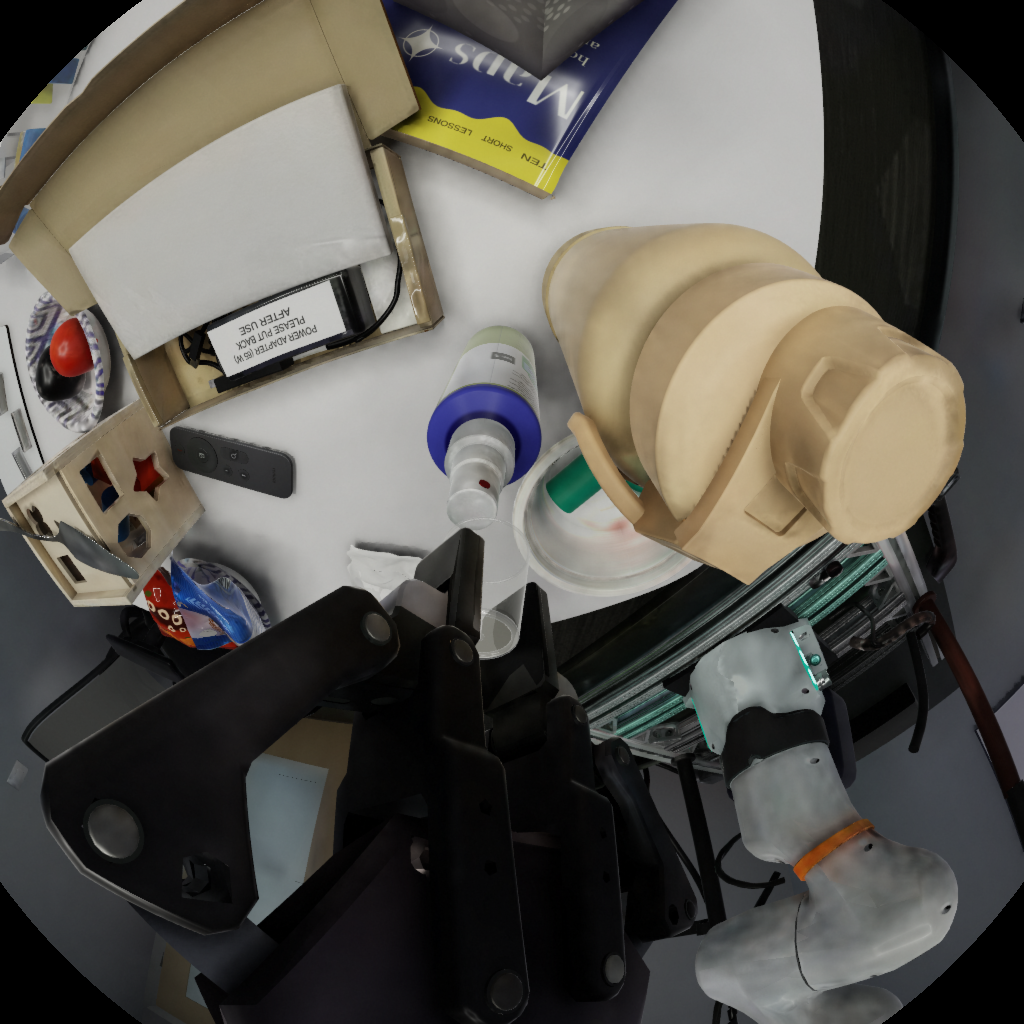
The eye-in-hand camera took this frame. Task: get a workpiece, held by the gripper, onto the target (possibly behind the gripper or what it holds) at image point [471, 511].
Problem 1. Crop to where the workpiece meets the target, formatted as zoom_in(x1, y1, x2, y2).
zoom_in(400, 440, 580, 620)
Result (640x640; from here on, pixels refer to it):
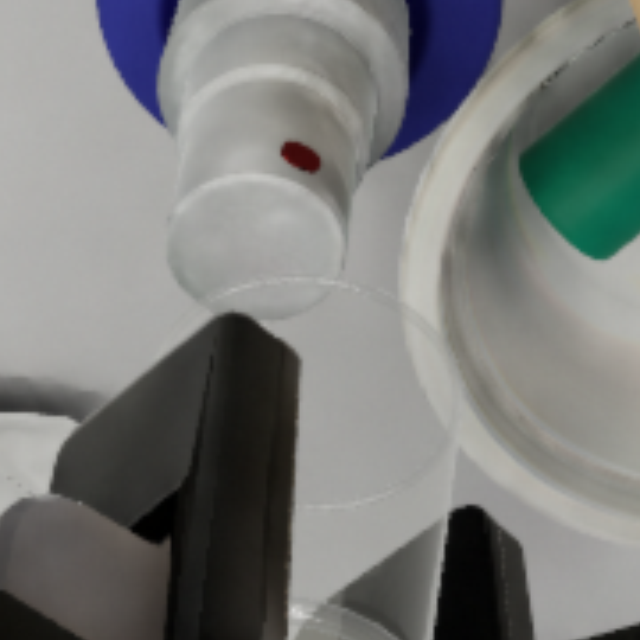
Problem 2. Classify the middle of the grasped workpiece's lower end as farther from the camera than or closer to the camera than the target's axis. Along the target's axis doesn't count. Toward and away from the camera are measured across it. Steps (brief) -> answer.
Leading end at (306, 396), target at (254, 252)
Gap along the axis ≈ 17.5 mm
Pushed straight on, it lands at (317, 278)
Its miss has a component of 17.1 px farther from the camera
Scale that way ≈ 8.46 px/mm
Offset = 17.1 / 8.46 = 2.0 mm
=> farther
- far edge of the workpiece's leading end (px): (290, 505)
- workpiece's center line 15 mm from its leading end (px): (294, 521)
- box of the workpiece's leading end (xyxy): [149, 271, 463, 506]
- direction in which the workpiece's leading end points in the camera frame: [0.02, -0.59, 0.80]
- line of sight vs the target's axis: 36°
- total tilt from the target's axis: 1°
